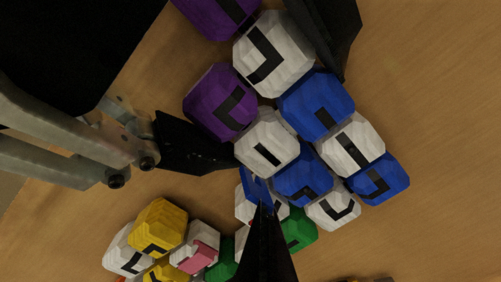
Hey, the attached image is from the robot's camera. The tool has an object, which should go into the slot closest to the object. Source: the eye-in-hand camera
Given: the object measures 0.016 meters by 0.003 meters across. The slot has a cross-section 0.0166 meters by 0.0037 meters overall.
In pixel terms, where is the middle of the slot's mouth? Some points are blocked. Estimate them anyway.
x=267, y=155
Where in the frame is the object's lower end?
x=251, y=172
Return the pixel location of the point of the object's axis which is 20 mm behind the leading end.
x=260, y=201
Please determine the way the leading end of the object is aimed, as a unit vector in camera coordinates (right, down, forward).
[-0.19, -0.47, 0.86]
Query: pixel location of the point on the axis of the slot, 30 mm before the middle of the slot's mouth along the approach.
x=277, y=200
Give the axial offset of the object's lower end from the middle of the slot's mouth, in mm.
3.6 mm
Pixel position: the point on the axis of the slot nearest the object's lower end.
x=268, y=160
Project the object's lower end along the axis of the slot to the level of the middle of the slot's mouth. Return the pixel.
x=250, y=168
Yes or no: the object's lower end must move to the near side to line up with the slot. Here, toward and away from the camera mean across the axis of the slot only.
yes
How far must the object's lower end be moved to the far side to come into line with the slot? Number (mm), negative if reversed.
-5.9
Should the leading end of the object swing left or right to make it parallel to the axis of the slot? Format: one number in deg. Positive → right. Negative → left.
8
